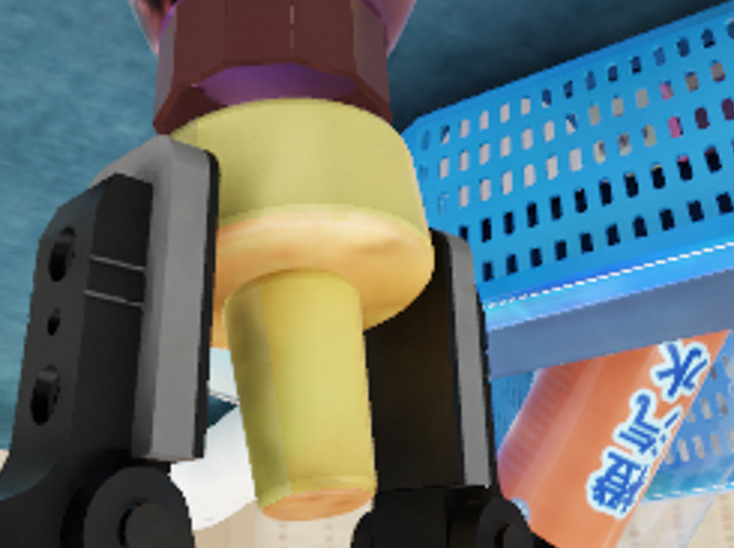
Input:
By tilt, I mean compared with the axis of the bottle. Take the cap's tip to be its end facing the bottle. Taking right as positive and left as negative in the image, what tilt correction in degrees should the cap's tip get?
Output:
6°

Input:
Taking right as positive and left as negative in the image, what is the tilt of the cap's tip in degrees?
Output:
-6°

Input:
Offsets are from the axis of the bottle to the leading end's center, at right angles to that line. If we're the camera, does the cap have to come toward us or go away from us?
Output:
toward us

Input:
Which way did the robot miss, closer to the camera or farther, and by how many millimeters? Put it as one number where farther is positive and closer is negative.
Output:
+4.3 mm

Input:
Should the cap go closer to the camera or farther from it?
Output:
Closer
